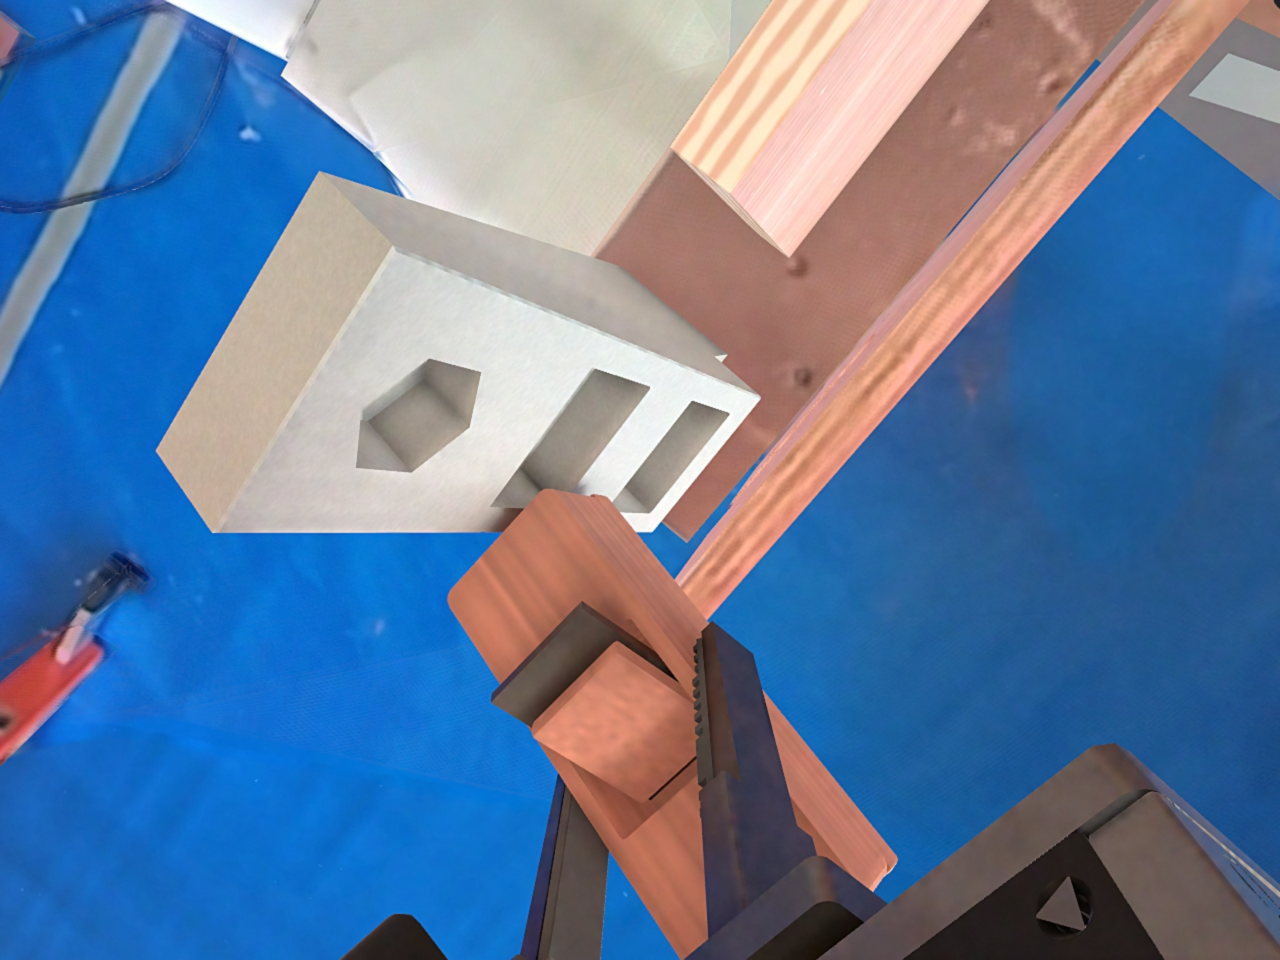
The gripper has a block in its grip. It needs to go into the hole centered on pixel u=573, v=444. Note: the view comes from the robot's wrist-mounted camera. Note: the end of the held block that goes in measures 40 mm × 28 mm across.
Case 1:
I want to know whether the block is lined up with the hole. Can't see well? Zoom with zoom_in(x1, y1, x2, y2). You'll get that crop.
zoom_in(260, 320, 820, 880)
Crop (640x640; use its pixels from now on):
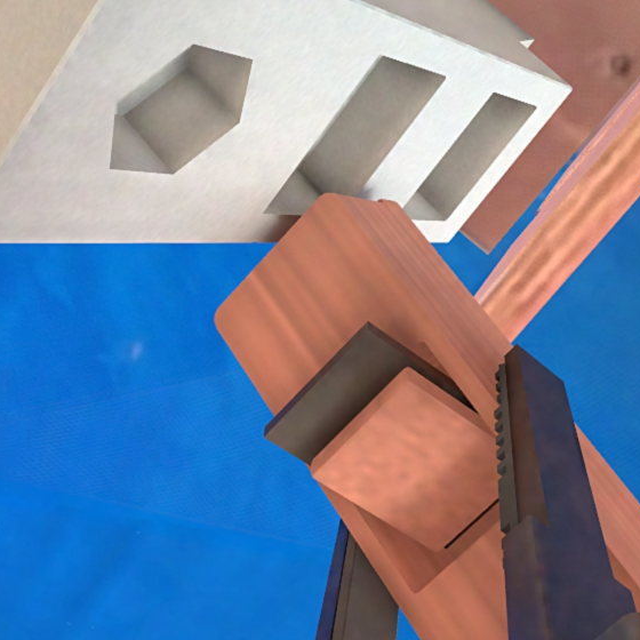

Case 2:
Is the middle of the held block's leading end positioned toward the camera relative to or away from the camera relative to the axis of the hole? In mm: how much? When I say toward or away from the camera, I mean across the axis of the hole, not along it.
Away, 15 mm

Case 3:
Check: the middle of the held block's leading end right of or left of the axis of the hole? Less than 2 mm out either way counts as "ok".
Left

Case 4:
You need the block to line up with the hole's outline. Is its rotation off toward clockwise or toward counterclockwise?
It's off toward clockwise.

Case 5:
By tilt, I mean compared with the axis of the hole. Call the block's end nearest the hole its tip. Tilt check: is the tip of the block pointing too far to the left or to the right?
right

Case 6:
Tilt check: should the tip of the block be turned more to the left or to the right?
left

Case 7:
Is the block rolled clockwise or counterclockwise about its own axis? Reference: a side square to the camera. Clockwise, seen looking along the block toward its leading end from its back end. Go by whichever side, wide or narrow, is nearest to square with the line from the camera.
Counterclockwise

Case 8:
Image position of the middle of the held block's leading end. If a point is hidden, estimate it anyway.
(306, 256)

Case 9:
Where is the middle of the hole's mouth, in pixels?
(358, 142)

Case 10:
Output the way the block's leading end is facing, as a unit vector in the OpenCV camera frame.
[-0.59, -0.70, 0.40]

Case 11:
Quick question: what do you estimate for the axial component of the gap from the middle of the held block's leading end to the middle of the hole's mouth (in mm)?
4 mm

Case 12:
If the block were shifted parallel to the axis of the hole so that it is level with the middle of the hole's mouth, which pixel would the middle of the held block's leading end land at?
(295, 244)

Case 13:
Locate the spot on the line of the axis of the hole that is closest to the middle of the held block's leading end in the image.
(370, 155)

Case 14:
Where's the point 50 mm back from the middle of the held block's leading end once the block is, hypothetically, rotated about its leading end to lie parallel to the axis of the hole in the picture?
(456, 425)

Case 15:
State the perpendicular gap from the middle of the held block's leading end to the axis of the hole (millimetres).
29 mm
